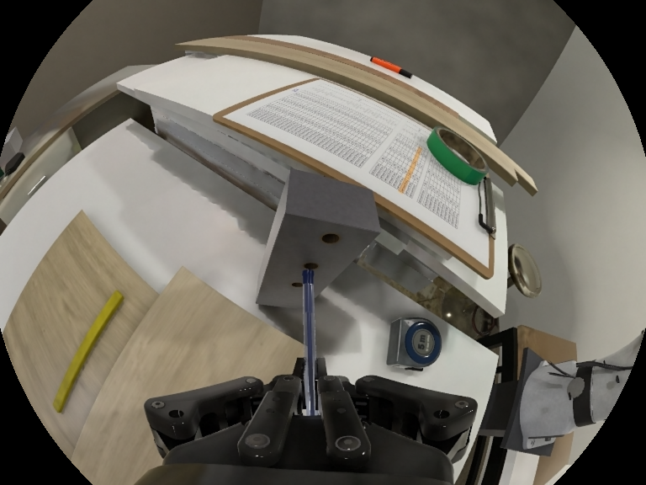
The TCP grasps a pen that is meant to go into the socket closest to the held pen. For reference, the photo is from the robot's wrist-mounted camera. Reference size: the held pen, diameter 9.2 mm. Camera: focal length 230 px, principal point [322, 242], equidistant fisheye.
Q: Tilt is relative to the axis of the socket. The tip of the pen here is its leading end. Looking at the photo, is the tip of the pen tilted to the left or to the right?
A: To the left.
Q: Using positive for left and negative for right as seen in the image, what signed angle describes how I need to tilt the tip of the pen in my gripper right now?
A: -2°
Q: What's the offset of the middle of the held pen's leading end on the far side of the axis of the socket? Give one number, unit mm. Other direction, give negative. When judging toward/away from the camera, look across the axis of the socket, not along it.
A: -2.3
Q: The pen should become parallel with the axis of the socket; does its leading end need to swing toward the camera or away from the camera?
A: away
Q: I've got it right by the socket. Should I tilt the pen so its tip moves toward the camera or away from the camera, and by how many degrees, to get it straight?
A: Tip away from the camera, 4°
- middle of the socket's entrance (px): [310, 266]
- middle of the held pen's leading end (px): [308, 271]
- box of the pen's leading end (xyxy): [301, 269, 314, 273]
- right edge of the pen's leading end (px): [314, 271]
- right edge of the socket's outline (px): [318, 266]
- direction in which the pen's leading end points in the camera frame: [-0.04, -0.88, 0.47]
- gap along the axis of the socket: 5.7 mm
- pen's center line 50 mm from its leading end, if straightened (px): [307, 340]
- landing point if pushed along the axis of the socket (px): [308, 264]
